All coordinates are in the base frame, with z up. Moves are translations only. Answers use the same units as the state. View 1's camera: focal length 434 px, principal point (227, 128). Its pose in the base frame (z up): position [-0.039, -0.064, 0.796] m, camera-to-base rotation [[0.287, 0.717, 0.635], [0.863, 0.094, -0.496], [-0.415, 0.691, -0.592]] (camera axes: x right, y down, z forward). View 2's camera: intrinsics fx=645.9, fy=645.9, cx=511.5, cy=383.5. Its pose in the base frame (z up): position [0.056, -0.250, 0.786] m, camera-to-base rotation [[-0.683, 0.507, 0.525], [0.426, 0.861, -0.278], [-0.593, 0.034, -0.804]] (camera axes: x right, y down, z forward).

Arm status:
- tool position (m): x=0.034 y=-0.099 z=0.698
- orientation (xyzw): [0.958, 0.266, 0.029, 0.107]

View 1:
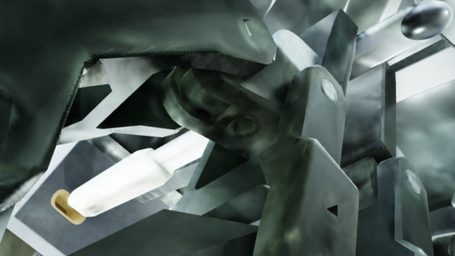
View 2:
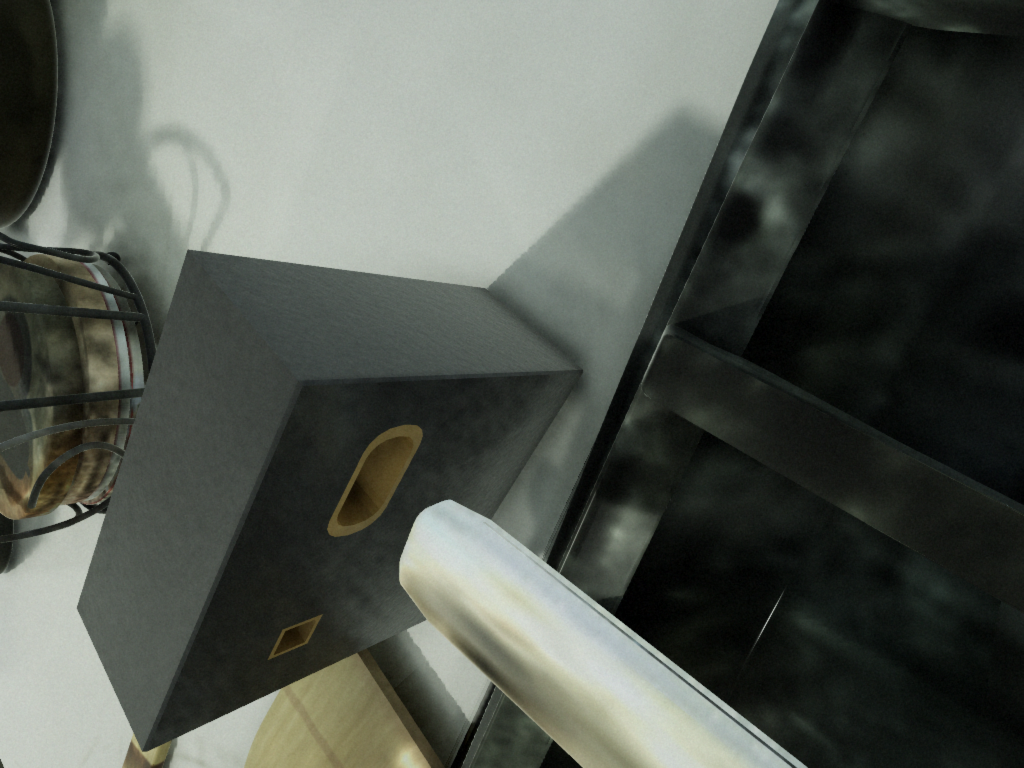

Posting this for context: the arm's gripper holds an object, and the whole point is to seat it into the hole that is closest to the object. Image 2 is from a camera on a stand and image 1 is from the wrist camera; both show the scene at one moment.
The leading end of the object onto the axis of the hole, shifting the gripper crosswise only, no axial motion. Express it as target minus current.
x=0.000 y=0.000 z=0.000
